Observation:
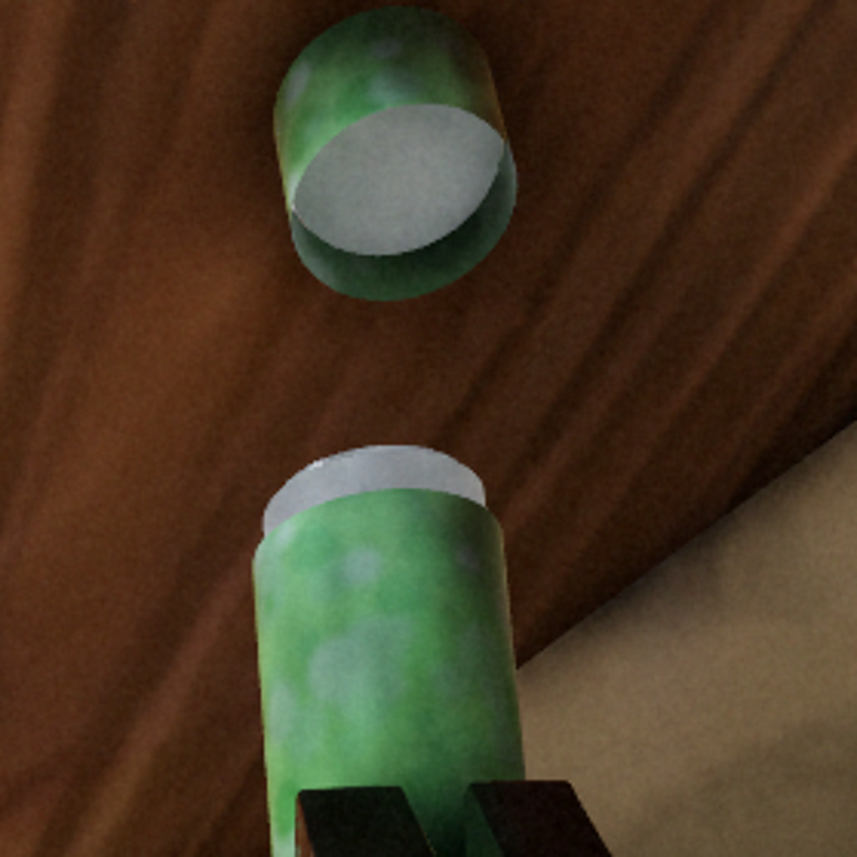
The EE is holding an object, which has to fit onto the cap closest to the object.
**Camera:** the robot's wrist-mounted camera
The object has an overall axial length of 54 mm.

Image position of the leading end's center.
x=371, y=497

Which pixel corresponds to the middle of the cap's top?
x=396, y=169

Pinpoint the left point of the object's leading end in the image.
x=262, y=515

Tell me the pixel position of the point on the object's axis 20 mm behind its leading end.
x=395, y=747

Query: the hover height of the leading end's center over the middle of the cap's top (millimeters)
36.1 mm

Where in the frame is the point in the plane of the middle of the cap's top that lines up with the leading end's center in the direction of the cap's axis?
x=313, y=187

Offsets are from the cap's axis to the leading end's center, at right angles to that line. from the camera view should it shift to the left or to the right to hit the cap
to the right

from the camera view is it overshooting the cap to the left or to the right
to the left

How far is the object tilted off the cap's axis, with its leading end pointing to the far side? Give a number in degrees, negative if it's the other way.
-16

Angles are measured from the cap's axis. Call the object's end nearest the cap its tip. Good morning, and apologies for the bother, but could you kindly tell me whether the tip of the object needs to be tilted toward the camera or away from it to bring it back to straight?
Away

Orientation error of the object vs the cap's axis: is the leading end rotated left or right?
right
